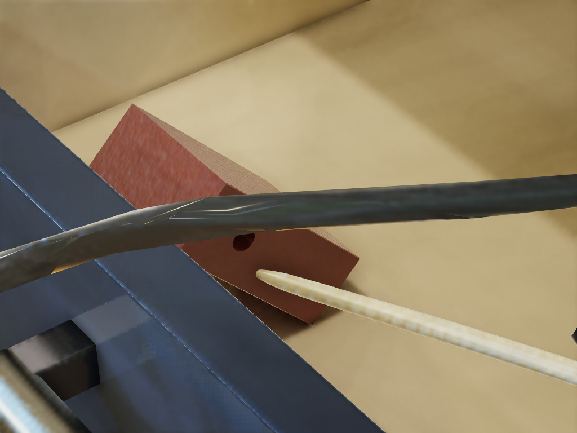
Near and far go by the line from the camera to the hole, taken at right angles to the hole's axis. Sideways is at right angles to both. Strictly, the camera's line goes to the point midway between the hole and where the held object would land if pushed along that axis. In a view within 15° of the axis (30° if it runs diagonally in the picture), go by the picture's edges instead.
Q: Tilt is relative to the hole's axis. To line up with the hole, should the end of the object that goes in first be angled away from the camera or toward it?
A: toward

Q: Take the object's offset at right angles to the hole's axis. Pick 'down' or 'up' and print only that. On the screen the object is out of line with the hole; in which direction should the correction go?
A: up

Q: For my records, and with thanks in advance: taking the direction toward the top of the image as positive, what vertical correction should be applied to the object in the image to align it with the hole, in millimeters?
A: +4.7 mm

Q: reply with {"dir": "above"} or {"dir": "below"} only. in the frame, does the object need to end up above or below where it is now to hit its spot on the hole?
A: {"dir": "above"}

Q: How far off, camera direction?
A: 7.1 mm too far from the camera.

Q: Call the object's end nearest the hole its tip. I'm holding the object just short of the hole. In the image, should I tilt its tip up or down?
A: Up

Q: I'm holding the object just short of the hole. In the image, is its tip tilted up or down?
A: Down

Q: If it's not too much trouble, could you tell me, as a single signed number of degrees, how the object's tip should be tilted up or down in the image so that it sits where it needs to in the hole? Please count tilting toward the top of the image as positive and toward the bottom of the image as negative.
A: +13°
